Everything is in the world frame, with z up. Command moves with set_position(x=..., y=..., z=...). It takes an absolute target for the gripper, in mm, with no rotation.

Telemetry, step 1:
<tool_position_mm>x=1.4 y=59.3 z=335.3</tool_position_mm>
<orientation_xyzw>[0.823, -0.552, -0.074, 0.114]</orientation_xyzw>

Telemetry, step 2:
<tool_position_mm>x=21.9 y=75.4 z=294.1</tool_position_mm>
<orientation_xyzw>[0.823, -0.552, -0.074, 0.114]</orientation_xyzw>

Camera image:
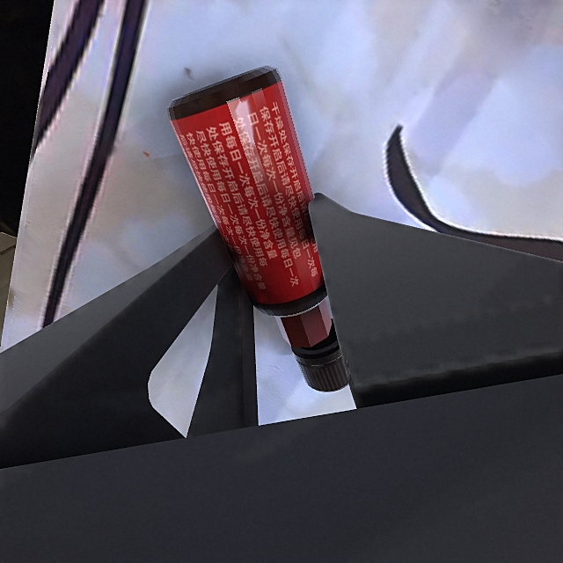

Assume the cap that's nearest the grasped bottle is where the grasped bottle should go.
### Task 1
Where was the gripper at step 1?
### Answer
x=1.4 y=59.3 z=335.3
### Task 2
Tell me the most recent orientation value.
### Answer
[0.823, -0.552, -0.074, 0.114]
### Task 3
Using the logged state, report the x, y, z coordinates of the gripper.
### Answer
x=21.9 y=75.4 z=294.1
